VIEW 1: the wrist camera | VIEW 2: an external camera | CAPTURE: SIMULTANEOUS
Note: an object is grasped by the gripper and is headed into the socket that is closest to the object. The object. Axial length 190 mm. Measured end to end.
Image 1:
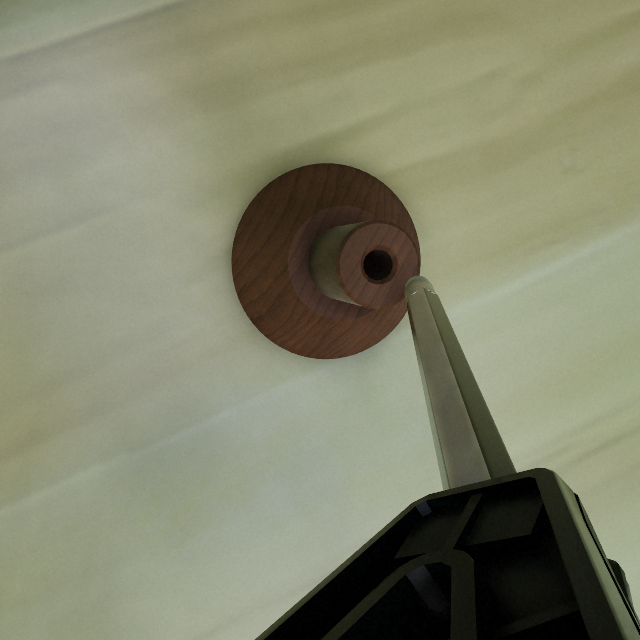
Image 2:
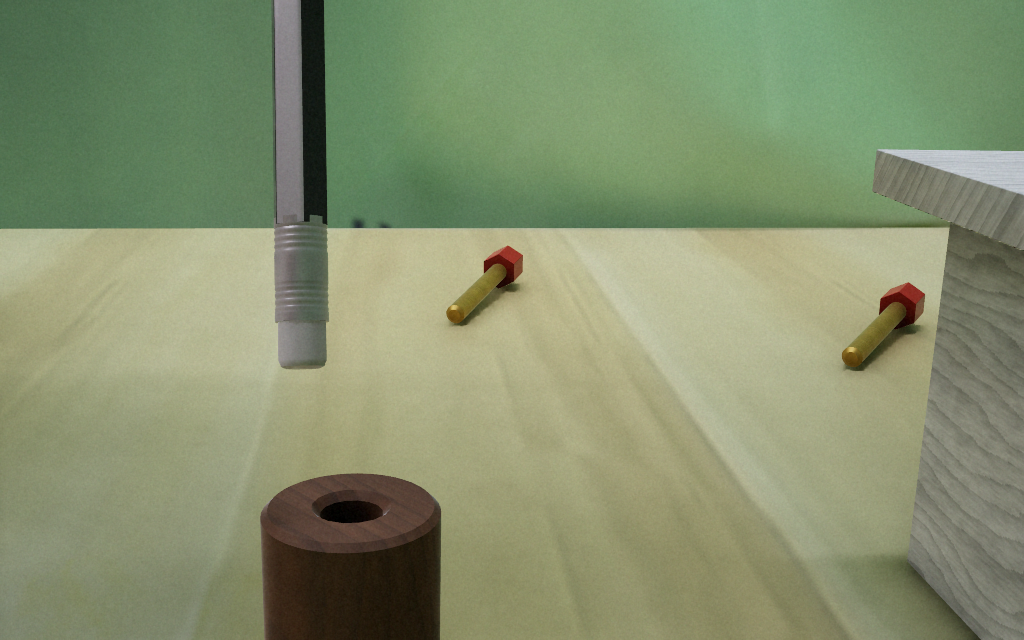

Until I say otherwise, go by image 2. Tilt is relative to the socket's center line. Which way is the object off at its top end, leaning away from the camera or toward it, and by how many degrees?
Away from the camera, 20.4°
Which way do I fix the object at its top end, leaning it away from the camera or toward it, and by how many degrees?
Toward the camera, 20.4°
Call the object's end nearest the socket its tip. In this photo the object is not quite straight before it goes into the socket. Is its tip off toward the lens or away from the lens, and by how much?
Toward the lens, 20.4°
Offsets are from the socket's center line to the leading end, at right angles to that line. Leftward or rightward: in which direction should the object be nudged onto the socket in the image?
Rightward
